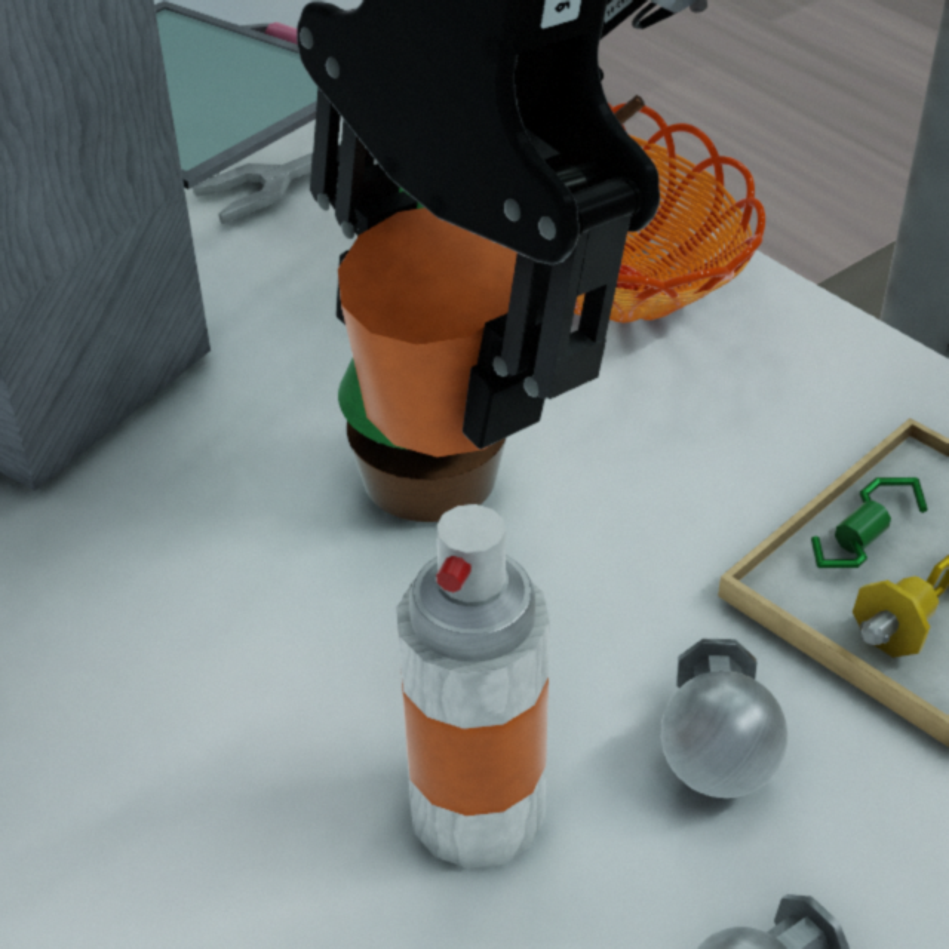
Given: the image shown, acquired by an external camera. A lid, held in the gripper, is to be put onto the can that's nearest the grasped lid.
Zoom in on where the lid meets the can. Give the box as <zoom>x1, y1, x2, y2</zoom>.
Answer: <zoom>210, 100, 730, 620</zoom>
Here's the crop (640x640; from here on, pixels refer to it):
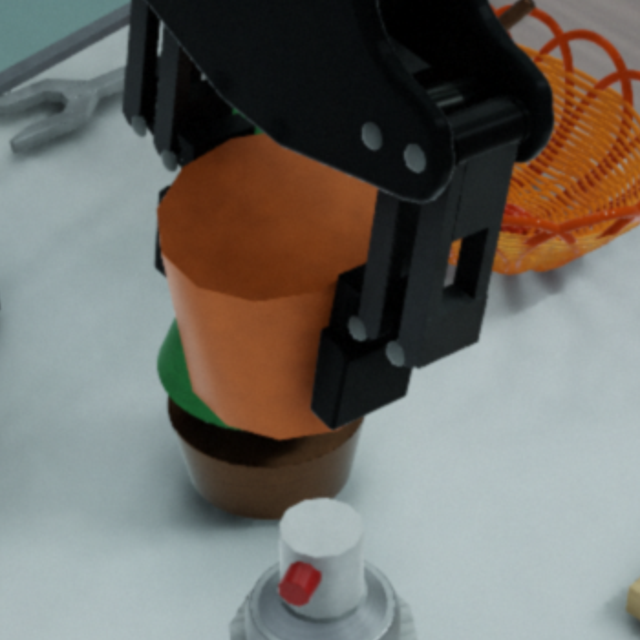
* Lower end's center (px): (295, 353)
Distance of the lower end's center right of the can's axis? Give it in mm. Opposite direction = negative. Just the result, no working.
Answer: -4.2
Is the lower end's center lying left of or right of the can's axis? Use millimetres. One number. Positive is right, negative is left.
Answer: -4.2
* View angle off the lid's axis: 40.6°
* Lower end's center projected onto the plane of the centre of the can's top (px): (301, 533)
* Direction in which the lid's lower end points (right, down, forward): [0.09, 0.60, 0.80]
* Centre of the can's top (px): (320, 526)
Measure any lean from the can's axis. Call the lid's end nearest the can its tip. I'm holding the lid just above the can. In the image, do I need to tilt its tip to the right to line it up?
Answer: No
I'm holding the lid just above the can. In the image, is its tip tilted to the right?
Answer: Yes
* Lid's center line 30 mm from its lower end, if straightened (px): (291, 230)
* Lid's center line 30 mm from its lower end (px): (279, 249)
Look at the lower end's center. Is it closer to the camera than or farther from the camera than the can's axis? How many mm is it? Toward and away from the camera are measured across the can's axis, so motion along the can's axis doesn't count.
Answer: Closer, 1.8 mm
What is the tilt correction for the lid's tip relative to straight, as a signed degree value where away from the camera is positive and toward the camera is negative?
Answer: -9.8°
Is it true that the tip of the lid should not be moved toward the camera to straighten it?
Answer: No
